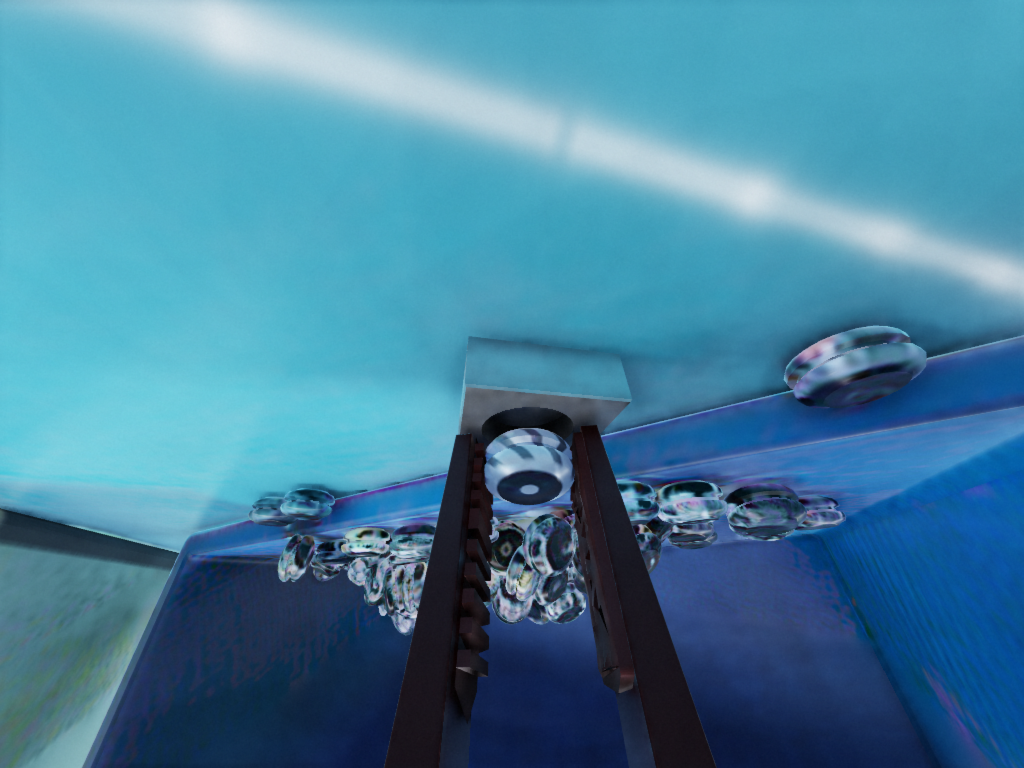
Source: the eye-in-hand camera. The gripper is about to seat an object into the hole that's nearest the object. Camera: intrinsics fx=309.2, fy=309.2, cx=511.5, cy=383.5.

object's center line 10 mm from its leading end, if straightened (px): (529, 486)

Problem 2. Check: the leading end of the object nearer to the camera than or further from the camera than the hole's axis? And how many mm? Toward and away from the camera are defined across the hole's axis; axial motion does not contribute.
5.7 mm further

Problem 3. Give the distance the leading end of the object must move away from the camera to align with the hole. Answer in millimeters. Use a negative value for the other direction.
-5.7
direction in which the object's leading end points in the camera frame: [-0.01, -0.67, 0.74]
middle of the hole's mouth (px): (527, 430)
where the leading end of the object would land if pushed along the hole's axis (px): (526, 440)
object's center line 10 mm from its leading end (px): (529, 482)

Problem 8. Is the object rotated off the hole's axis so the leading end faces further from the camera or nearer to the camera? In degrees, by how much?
13° further

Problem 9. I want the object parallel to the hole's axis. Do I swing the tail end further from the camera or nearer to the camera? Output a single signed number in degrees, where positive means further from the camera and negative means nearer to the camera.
+13
